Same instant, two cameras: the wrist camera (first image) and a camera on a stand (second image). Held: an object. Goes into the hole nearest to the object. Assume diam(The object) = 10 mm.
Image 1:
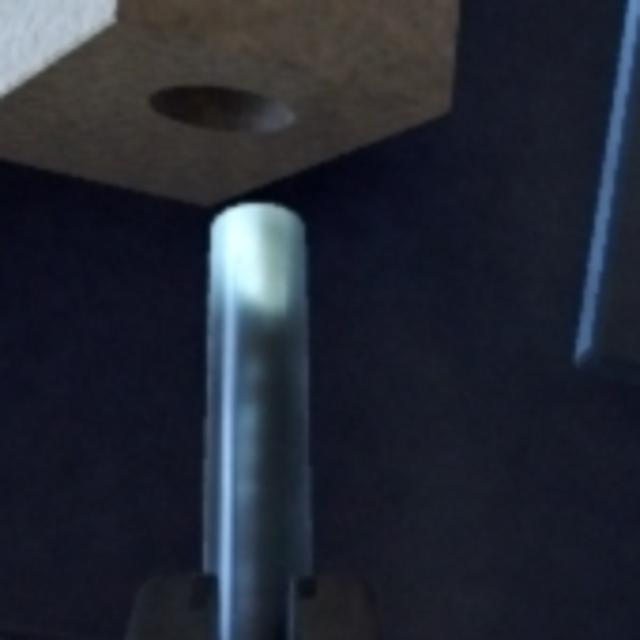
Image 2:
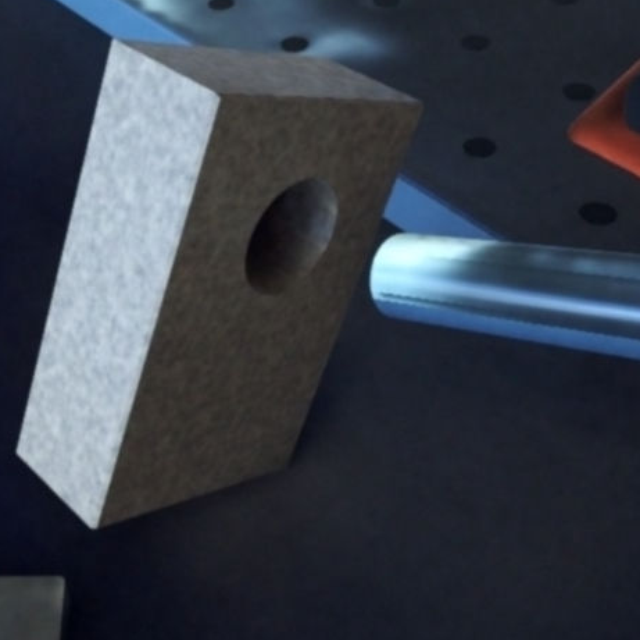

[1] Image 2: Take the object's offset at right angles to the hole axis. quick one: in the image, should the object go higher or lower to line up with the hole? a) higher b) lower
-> b
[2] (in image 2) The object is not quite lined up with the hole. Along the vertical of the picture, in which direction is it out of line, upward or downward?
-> Upward
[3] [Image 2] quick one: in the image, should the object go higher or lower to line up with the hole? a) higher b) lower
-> b
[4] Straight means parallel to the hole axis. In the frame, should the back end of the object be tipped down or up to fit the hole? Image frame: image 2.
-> down
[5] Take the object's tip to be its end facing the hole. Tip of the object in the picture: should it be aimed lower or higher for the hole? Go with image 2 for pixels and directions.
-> higher
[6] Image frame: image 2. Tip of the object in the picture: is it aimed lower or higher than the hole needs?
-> lower
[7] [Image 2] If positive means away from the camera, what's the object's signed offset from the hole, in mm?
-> +5 mm
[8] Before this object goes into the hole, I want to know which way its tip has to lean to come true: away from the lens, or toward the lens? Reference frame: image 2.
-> Toward the lens
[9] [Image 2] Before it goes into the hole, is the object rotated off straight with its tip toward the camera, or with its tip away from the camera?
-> It's rotated with its tip away from the camera.
